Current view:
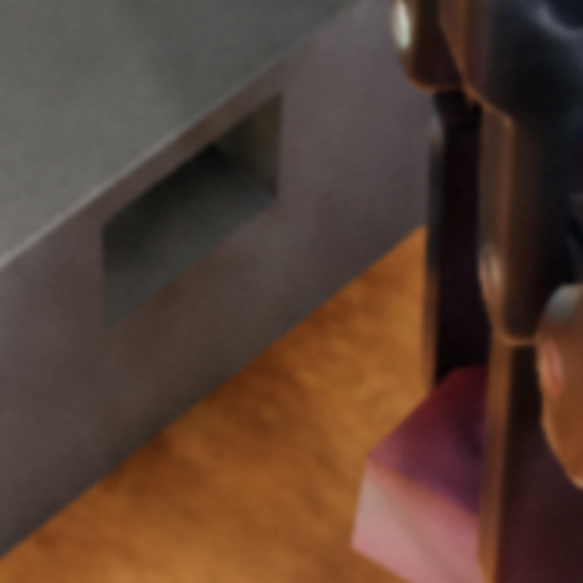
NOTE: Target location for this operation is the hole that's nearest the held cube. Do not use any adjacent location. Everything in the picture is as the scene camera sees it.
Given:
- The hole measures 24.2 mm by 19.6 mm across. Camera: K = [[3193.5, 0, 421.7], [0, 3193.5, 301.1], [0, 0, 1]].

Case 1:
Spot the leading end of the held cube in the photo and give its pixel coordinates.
(436, 424)
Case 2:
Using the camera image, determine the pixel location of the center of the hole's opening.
(192, 211)
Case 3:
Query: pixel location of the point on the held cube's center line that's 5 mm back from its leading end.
(476, 455)
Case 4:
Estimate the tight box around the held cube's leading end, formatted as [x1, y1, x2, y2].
[350, 301, 522, 546]
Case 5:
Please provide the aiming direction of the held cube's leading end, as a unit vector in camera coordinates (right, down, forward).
[-0.77, -0.58, 0.28]
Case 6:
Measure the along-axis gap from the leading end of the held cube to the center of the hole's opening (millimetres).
35.1
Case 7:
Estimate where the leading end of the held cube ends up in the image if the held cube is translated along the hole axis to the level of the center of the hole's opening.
(188, 201)
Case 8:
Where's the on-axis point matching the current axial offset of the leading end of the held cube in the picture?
(439, 432)
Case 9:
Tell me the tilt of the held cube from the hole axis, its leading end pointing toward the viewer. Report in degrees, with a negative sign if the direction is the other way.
4
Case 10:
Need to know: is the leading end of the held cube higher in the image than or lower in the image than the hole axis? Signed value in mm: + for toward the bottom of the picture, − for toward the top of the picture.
-0.4
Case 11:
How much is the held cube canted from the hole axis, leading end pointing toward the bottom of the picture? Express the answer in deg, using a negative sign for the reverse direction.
4
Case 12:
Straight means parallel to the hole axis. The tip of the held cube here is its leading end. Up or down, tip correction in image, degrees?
Up 4°
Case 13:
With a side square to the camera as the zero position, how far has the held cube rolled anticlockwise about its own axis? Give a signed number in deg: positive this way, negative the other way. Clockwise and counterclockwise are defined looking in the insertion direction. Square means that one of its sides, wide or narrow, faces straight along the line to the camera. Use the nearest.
-28
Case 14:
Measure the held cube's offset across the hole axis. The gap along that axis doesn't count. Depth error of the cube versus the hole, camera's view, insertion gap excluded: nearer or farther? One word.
nearer
